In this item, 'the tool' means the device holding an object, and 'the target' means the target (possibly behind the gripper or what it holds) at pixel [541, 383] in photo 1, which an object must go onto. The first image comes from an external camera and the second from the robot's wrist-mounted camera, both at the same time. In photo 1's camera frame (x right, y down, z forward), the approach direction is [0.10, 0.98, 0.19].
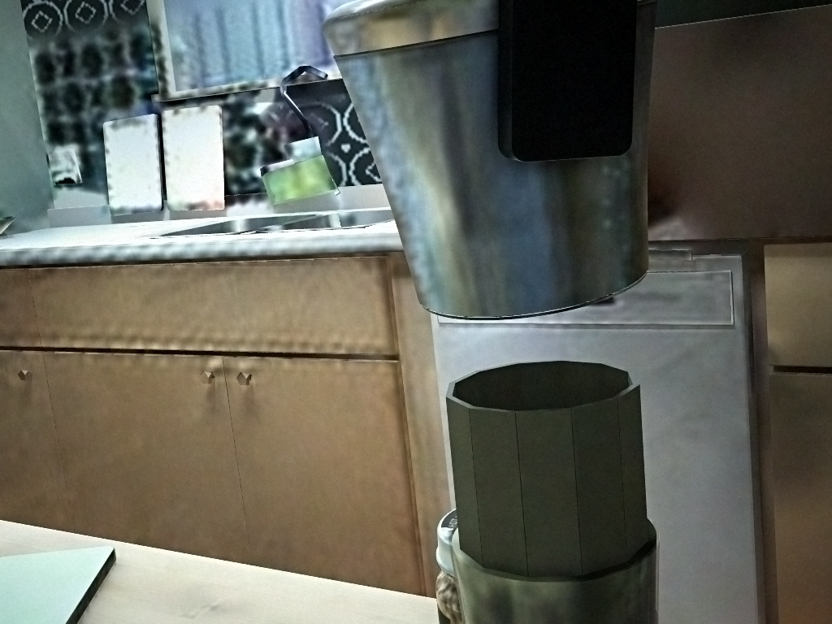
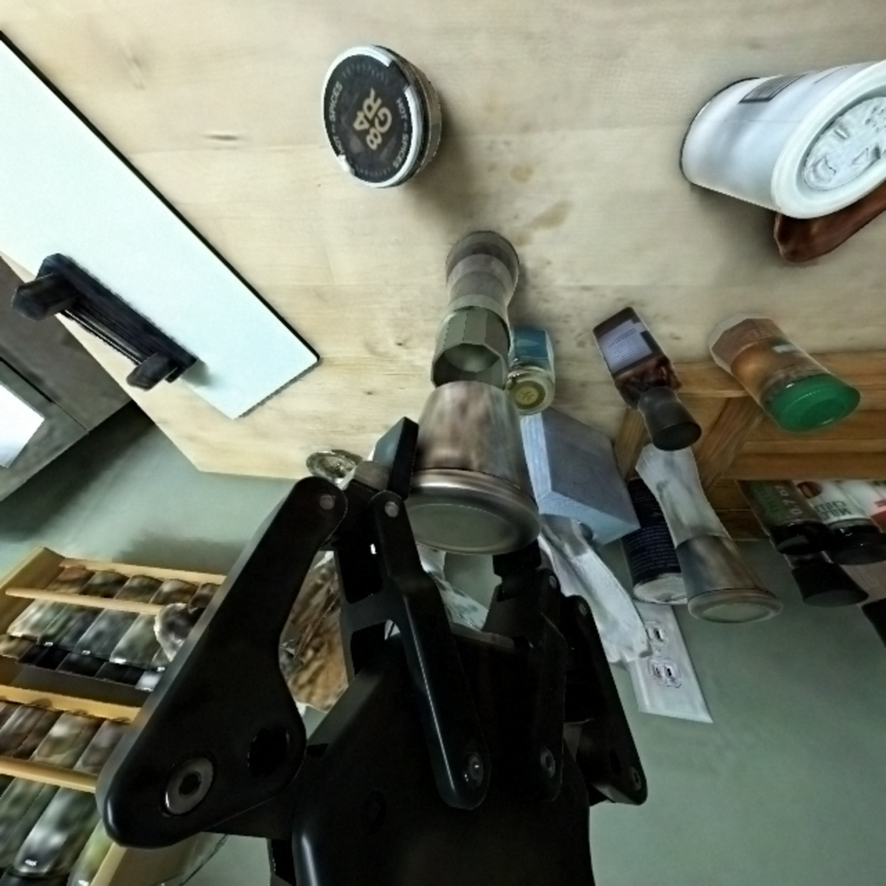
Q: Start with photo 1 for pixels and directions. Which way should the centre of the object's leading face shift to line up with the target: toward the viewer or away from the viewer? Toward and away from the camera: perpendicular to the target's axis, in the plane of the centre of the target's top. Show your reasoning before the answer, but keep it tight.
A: Photo 1: leading end at [531, 281], target at [541, 383]
Photo 2: leading end at [470, 415], target at [468, 376]
Let g be the gap along the axis, d the offset away from photo 1's camera, and s the offset to the right in photo 1
s ≈ -0.5 mm
In photo 1 it looks 21.3 mm out along the axis: 0.96 g + 0.27 d = 21.3
In photo 2 it looks 19.3 mm out along the axis: 0.56 g - 0.73 d - 0.4 s = 19.3
Solving: g = 24.3 mm, d = -7.5 mm
Answer: away
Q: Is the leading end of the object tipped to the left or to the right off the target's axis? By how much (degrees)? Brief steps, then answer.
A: Leading end at [531, 281]
50 mm back along its center line: [495, 38]
If it were straight, that would be at [513, 35]
The difference has a component of 18.0 px to the left
At about 5.09 px/mm, that's 18.0 / 5.09 = 3.5 mm
Its rear end leans asin(3.5 / 50) = 4° that way, so its leading end points to the right
Answer: 4 deg right
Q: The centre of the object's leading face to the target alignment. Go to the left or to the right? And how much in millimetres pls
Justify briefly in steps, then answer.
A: Leading end at [531, 281], target at [541, 383]
Gap along the axis ≈ 24.3 mm
Pushed straight on, it lands at [539, 393]
Its miss has a component of 2.1 px to the left
Scale that way ≈ 4.62 px/mm
Offset = 2.1 / 4.62 = 0.5 mm
Answer: 0.5 mm right
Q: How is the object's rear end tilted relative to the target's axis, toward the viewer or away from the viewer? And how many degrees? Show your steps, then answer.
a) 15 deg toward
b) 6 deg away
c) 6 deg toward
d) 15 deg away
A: If it were straight, the object would be seen about 80° from end-on
It's seen about 74° from end-on
Its rear end leans 80 - 74 = 6° toward the viewer, so its leading end points away from the viewer
Answer: c
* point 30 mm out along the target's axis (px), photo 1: [531, 249]
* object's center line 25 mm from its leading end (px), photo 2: [465, 455]
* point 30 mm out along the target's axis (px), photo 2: [464, 411]
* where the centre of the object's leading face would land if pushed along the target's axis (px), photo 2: [473, 387]
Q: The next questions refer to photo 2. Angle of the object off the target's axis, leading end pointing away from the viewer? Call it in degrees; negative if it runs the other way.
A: -7
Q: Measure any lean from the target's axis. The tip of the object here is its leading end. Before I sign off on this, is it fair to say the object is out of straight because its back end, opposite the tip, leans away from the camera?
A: Yes
